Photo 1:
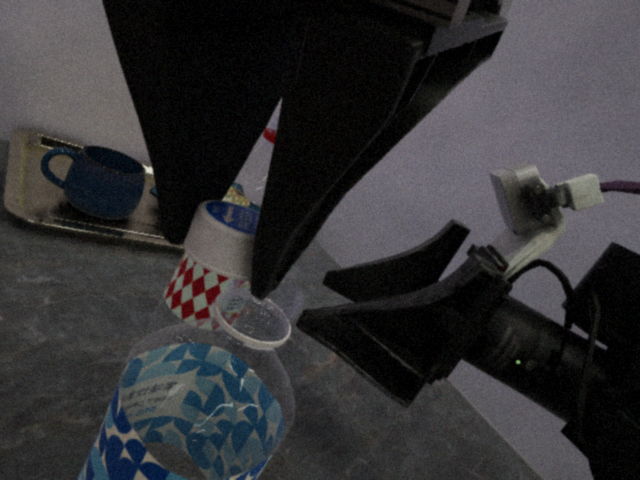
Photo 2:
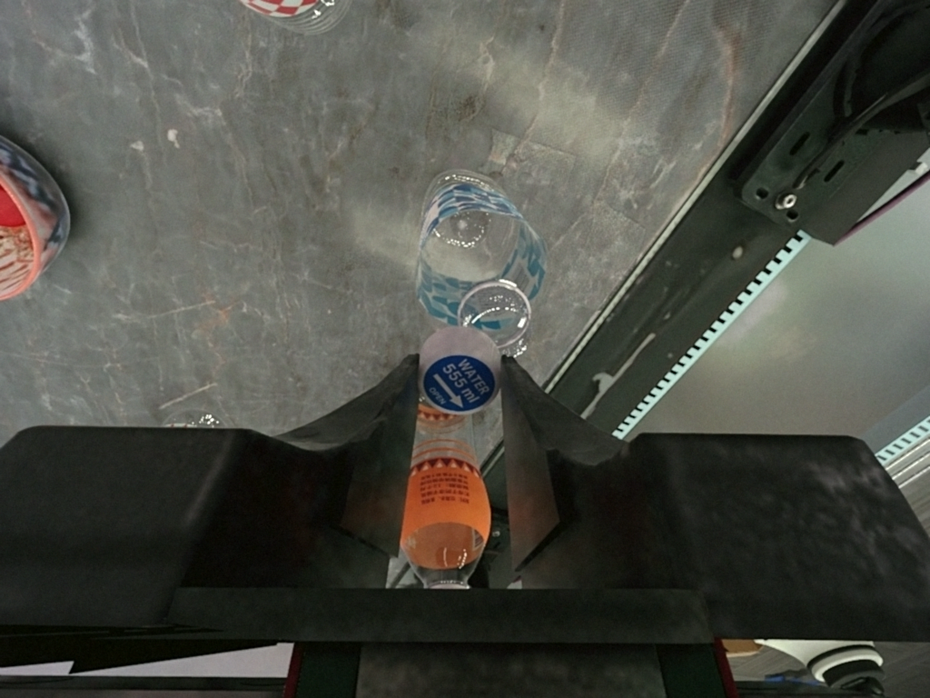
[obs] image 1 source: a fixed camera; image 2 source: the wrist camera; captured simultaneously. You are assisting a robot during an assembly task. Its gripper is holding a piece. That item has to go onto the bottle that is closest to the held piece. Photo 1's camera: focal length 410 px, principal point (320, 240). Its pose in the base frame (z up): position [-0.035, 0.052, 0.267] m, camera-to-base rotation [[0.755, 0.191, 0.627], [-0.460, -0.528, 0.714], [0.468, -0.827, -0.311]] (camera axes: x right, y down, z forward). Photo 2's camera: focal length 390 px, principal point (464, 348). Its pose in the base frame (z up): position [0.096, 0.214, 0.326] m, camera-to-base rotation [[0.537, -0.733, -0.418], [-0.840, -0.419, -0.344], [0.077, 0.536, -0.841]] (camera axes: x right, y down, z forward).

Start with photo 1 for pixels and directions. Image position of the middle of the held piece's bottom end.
(228, 256)
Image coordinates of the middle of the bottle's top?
(272, 281)
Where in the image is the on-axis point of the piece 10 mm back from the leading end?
(238, 230)
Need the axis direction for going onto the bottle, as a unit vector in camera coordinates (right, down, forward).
[-0.47, 0.83, 0.31]
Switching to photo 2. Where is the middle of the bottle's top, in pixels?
(500, 334)
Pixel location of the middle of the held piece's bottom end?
(459, 360)
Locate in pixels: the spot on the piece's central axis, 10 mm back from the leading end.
(459, 376)
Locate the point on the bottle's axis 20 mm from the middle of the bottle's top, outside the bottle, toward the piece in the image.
(509, 365)
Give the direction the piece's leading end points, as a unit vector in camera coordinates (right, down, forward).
[0.01, -0.54, 0.84]
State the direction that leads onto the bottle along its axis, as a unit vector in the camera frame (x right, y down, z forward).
[-0.08, -0.54, 0.84]
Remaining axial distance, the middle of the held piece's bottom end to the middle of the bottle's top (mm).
2.3 mm
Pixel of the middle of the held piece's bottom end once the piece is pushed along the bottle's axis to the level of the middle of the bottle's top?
(459, 357)
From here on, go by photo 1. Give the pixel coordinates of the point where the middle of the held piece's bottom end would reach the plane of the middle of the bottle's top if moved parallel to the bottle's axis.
(225, 262)
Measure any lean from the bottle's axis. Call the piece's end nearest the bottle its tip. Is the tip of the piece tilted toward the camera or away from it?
toward
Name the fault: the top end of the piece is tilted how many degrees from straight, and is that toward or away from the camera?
2 degrees away from the camera
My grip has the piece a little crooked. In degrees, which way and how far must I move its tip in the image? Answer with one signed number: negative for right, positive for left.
5°
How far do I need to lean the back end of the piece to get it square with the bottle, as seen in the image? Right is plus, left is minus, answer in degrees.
5°
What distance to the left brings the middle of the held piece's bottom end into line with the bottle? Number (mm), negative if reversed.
-17.5
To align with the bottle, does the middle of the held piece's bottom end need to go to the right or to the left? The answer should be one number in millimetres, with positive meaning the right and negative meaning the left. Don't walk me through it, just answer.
+17.5
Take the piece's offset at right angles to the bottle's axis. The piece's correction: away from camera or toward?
Away from the camera.
